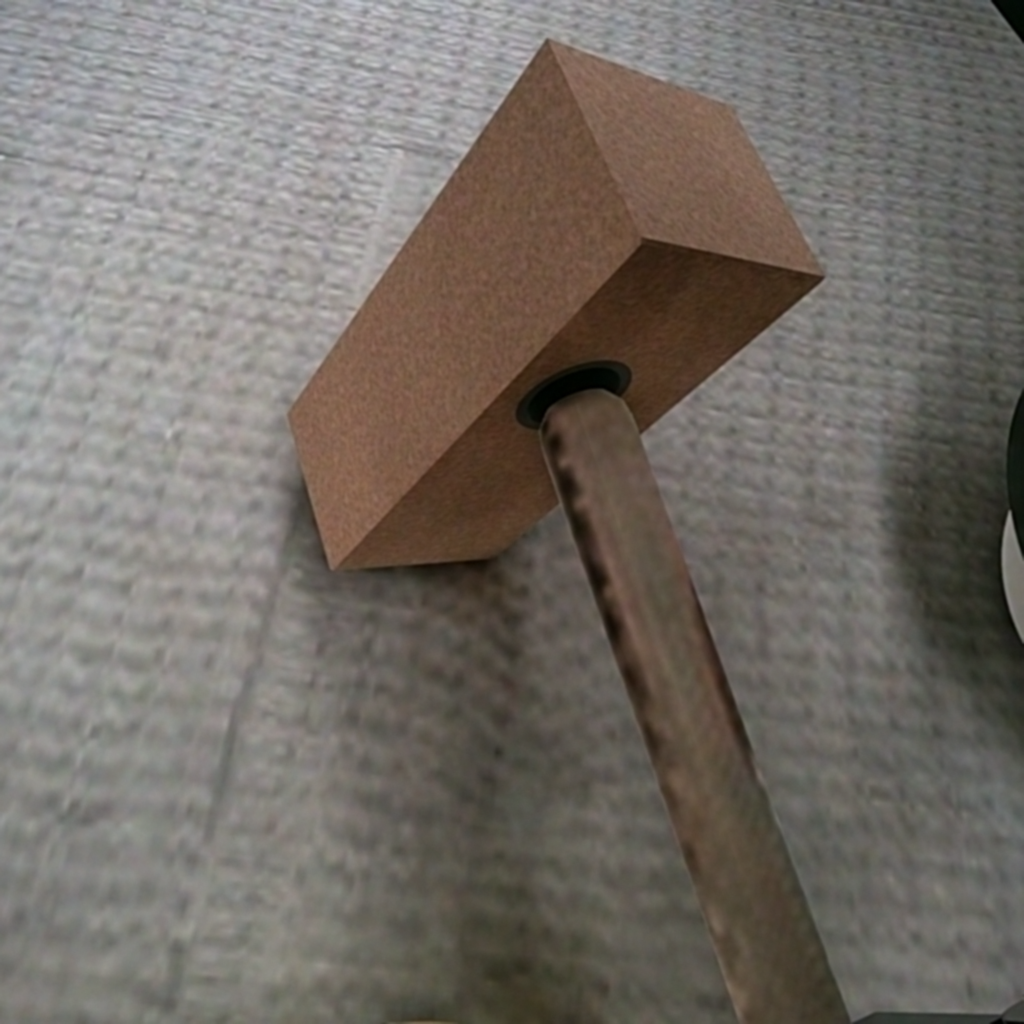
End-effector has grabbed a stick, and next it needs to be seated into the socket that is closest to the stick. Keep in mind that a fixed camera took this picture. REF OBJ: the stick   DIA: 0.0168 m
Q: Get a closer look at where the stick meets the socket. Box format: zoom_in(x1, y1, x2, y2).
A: zoom_in(320, 360, 780, 820)
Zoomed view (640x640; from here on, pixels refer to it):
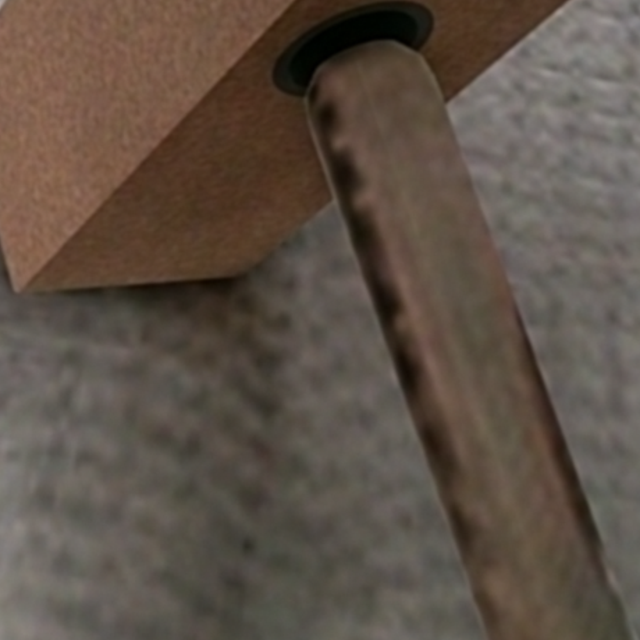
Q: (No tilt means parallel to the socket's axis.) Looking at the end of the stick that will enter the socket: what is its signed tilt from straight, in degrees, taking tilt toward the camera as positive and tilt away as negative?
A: 8°
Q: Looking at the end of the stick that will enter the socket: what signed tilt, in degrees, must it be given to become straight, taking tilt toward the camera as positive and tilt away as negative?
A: -8°
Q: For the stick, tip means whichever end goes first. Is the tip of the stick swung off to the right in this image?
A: Yes.
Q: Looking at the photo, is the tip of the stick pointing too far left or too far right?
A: It's pointing too far right.
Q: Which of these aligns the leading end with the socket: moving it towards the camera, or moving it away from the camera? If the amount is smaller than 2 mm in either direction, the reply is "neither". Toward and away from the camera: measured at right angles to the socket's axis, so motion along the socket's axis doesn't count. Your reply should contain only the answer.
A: neither
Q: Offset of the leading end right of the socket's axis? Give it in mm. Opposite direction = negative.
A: 0.0
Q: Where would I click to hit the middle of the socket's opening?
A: (353, 51)
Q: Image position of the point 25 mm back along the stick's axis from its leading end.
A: (422, 244)
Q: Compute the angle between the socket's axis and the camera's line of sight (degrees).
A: 64
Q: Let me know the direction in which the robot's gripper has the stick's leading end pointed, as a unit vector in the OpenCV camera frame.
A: [-0.30, -0.93, 0.23]
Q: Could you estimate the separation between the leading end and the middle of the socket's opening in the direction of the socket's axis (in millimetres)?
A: 1.2
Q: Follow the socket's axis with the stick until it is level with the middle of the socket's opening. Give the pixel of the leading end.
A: (354, 52)
